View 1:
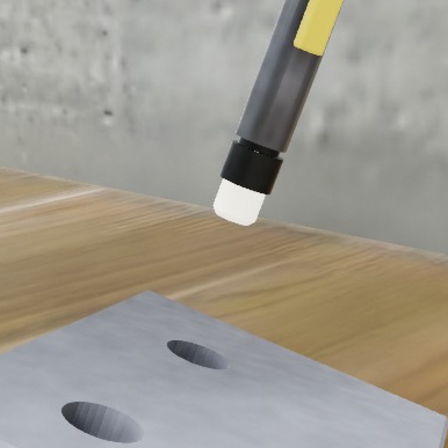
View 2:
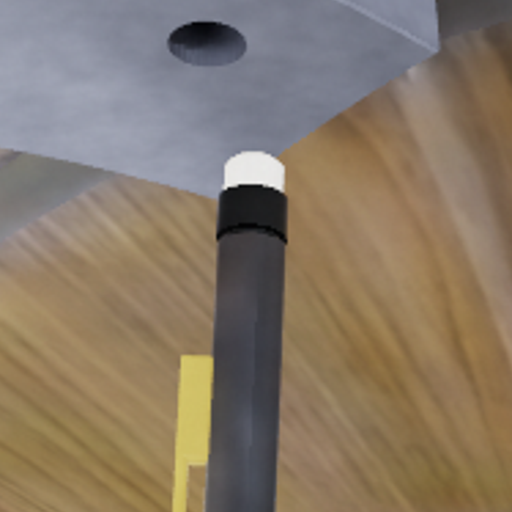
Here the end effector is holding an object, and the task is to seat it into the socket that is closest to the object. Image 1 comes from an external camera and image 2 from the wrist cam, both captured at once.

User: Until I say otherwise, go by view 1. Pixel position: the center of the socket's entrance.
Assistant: (198, 354)
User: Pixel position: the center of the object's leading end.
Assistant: (232, 218)
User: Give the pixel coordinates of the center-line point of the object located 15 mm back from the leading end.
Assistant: (271, 114)
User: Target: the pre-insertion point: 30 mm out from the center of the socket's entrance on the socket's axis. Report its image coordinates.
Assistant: (275, 145)
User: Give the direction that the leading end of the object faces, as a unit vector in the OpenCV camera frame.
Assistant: [-0.35, 0.91, 0.23]
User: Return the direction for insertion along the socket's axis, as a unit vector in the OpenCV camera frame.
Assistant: [-0.34, 0.91, 0.25]
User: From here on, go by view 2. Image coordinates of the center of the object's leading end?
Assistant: (254, 163)
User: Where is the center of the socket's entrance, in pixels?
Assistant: (207, 44)
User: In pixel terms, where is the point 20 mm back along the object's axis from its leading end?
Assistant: (248, 323)
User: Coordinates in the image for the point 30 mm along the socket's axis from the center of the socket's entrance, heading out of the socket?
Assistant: (191, 251)
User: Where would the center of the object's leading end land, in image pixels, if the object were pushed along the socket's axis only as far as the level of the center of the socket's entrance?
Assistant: (259, 46)
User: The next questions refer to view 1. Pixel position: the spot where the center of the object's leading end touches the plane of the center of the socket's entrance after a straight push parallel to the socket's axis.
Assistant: (188, 338)
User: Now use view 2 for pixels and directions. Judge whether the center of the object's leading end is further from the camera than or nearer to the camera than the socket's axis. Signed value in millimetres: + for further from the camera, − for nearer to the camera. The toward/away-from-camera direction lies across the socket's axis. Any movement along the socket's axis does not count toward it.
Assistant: -0.3
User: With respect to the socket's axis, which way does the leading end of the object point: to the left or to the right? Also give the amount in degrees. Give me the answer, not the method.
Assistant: 0 deg
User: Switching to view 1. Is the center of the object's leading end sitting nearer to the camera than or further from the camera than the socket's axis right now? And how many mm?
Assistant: 5.6 mm further
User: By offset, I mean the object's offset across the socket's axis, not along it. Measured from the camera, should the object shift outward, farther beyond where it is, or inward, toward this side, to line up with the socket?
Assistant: Inward
